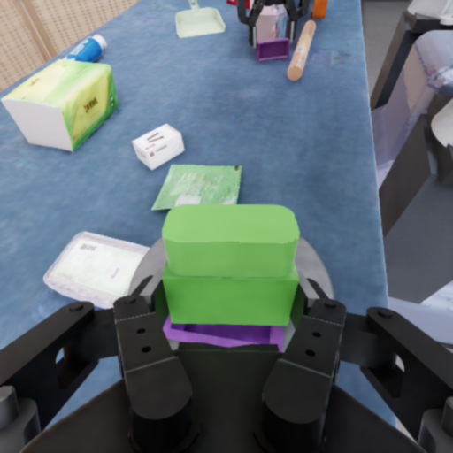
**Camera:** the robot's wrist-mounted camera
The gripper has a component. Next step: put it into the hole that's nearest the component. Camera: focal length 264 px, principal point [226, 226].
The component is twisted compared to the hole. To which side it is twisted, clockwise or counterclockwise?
Counterclockwise

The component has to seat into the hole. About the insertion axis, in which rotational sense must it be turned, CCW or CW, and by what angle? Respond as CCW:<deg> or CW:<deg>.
CW:8.9

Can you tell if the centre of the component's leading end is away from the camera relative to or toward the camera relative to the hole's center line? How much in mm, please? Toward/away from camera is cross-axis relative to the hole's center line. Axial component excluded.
Toward, 4.0 mm

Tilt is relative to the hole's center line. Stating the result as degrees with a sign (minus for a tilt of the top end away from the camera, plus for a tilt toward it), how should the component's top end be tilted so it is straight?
+14.8°

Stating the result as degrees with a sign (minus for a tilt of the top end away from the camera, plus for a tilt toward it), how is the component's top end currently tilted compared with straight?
-14.8°

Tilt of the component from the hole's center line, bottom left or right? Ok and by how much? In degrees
Left, 5.0°

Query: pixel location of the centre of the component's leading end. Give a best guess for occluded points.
[230, 280]

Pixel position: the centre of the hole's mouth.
[228, 288]

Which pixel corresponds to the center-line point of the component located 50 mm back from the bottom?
[230, 216]

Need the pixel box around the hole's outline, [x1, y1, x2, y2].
[169, 244, 278, 345]

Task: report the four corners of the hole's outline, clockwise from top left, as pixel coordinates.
[194, 244], [278, 253], [272, 345], [169, 328]

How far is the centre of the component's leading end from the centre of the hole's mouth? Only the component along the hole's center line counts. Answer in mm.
21.7 mm

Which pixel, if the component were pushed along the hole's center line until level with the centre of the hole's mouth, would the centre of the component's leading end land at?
[231, 293]

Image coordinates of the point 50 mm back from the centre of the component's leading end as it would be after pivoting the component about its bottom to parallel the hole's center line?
[224, 235]
